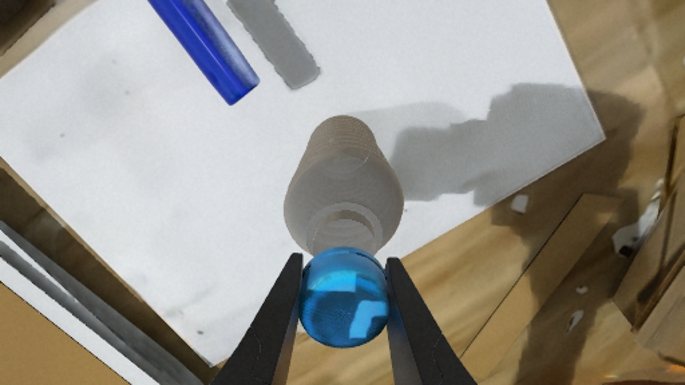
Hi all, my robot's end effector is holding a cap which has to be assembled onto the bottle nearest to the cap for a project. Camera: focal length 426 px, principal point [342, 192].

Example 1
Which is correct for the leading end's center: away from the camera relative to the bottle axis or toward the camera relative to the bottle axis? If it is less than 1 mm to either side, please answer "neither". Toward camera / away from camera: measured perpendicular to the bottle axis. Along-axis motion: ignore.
away

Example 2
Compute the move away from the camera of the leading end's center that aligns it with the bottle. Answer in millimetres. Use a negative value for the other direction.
-2.5

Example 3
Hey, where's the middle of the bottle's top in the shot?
[344, 247]

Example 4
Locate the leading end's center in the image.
[343, 285]

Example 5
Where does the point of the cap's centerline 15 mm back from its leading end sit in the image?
[345, 310]

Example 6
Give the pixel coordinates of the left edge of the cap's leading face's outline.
[299, 289]

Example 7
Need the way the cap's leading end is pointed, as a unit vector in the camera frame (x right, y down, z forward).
[-0.04, -0.36, 0.93]

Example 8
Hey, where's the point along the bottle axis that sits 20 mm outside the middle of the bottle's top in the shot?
[346, 272]

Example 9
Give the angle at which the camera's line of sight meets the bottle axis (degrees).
28 degrees

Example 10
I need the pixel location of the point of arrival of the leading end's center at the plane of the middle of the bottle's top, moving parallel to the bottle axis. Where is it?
[340, 253]

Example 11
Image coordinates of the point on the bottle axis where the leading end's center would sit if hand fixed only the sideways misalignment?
[347, 279]
